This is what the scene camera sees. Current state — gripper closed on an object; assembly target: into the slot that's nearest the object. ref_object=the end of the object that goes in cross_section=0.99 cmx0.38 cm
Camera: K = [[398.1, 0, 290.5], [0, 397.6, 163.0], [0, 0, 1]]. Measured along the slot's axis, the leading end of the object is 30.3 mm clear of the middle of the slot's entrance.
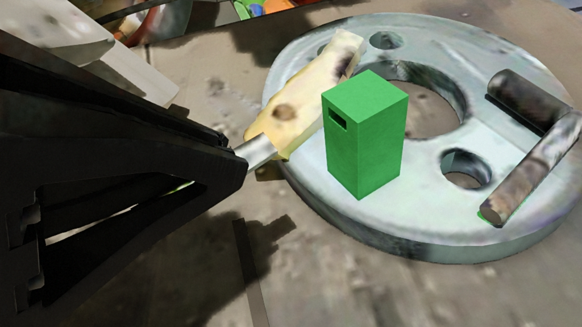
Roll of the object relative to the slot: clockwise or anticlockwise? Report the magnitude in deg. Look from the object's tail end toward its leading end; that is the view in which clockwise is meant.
20° clockwise
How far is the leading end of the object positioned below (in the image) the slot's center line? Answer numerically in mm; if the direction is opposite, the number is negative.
-4.0
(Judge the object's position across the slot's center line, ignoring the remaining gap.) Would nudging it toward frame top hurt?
Yes
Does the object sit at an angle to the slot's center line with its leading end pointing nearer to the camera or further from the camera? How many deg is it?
4° nearer
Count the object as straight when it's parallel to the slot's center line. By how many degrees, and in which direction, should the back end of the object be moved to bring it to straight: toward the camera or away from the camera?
4°, toward the camera
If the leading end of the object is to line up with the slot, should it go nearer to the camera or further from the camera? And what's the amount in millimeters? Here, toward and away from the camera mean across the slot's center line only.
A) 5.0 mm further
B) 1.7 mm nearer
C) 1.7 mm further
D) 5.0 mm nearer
A
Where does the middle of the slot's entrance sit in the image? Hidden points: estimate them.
(337, 119)
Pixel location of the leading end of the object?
(270, 142)
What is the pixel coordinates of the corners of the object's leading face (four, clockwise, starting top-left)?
(263, 131), (277, 150), (278, 154), (264, 135)
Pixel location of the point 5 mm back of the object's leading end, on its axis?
(259, 150)
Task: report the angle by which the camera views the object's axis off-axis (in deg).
79
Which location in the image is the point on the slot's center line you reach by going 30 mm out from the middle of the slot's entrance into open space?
(273, 153)
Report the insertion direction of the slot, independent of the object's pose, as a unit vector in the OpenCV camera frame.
[0.84, -0.46, 0.29]
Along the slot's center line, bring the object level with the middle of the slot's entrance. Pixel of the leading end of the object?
(337, 107)
